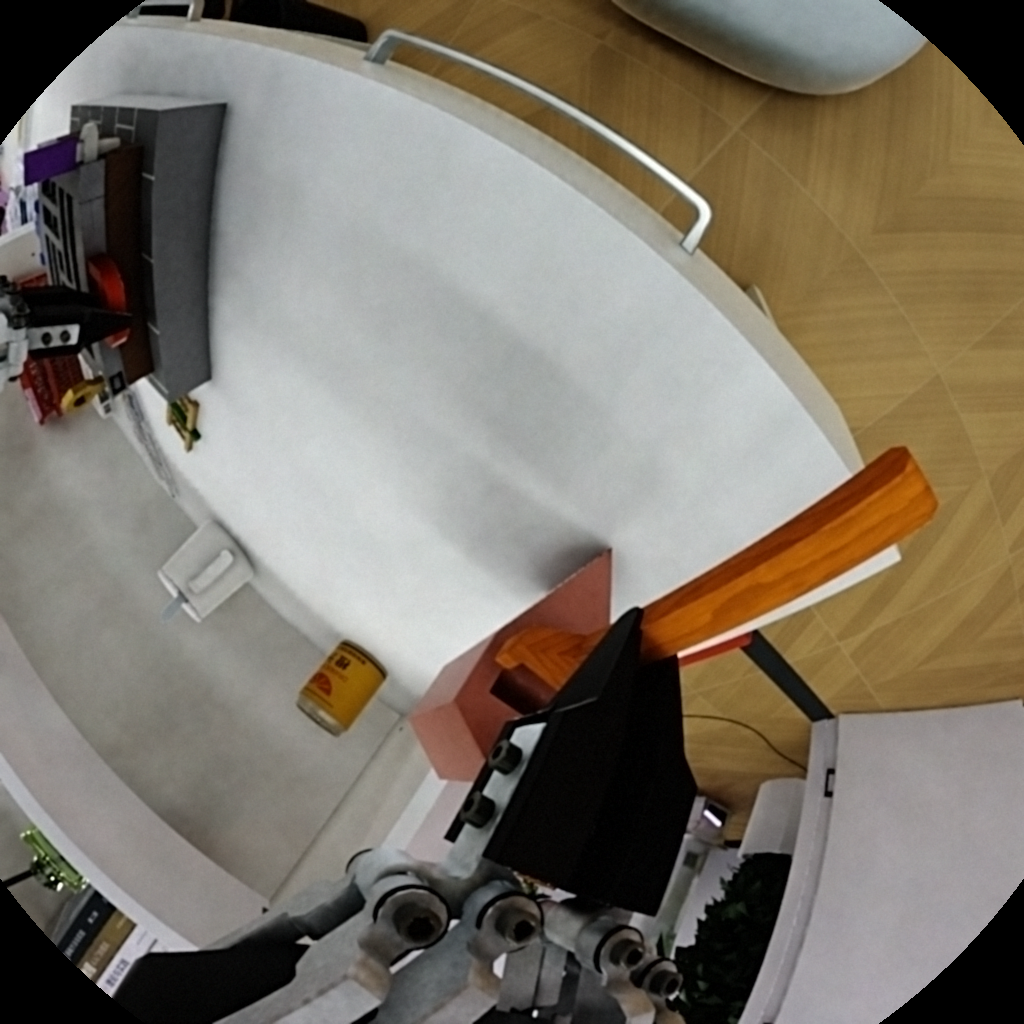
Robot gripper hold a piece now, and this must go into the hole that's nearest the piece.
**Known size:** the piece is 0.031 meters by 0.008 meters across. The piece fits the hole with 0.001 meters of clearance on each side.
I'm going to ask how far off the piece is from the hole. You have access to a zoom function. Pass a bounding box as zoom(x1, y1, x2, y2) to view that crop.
zoom(280, 290, 880, 890)
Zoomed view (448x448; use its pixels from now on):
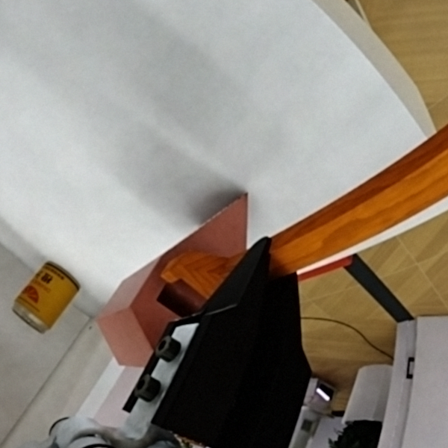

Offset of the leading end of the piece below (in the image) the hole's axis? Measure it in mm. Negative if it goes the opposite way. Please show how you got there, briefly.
Leading end at (193, 291), hole at (192, 311)
Gap along the axis ≈ 7.5 mm
Pushed straight in, it lands at (184, 295)
Its miss has a component of 18.4 px up in the image
Scale that way ≈ 2.28 px/mm
Offset = 18.4 / 2.28 = 8.1 mm
So: -8.1

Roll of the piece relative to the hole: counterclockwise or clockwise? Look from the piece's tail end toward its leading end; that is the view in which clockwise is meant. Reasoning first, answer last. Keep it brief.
Across its leading end, its midline runs from (164, 268) to (220, 313)
Matched to the hole, that would run from (163, 270) to (221, 311)
So it's rolled about 4° clockwise
So: clockwise

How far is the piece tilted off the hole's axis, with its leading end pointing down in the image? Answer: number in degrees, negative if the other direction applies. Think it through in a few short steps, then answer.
Leading end at (193, 291)
50 mm back along its center line: (277, 256)
If it were straight, that would be at (278, 254)
The difference has a component of 1.4 px down in the image
At about 3.34 px/mm, that's 1.4 / 3.34 = 0.4 mm
Its tail end leans asin(0.4 / 50) = 0° that way
So: 0

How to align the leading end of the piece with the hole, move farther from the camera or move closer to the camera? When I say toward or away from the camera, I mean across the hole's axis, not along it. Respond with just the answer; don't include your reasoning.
farther

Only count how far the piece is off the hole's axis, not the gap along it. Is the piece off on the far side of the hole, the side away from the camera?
No

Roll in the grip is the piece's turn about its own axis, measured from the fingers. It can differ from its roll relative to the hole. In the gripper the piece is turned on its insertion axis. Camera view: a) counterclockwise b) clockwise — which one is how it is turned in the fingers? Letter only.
b

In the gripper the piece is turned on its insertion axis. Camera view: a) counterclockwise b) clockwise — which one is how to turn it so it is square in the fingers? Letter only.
a

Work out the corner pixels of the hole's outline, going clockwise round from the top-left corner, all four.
(167, 281), (224, 321), (216, 340), (156, 300)

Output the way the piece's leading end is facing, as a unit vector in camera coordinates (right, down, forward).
[-0.45, 0.50, 0.74]

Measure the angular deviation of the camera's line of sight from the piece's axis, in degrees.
32 degrees
